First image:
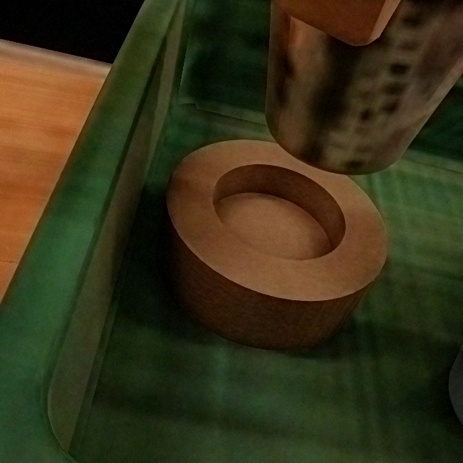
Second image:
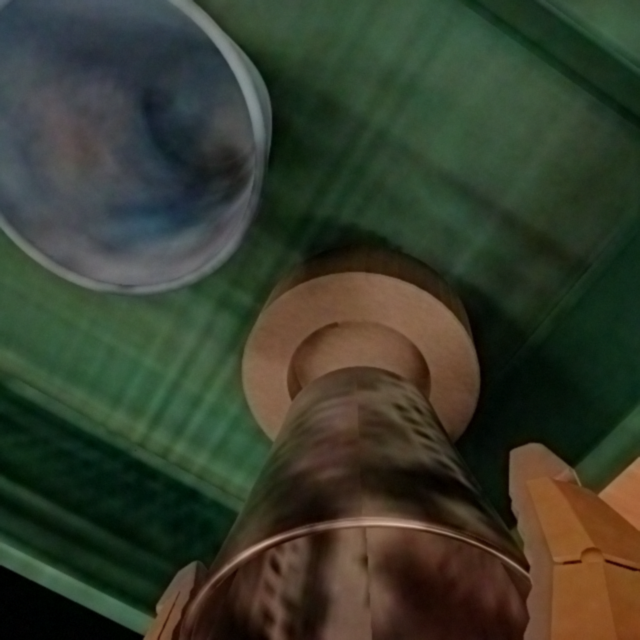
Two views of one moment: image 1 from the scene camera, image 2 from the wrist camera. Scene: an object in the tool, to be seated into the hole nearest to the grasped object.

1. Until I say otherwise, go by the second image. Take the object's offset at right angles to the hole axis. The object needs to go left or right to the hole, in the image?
Left

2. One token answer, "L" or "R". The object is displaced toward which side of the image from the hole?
R

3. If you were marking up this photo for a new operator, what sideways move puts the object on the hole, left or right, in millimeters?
Left, 2.4 mm

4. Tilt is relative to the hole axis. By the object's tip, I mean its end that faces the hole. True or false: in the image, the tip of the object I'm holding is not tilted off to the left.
False

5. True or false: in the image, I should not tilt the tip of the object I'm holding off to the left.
True

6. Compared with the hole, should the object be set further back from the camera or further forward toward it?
Further back
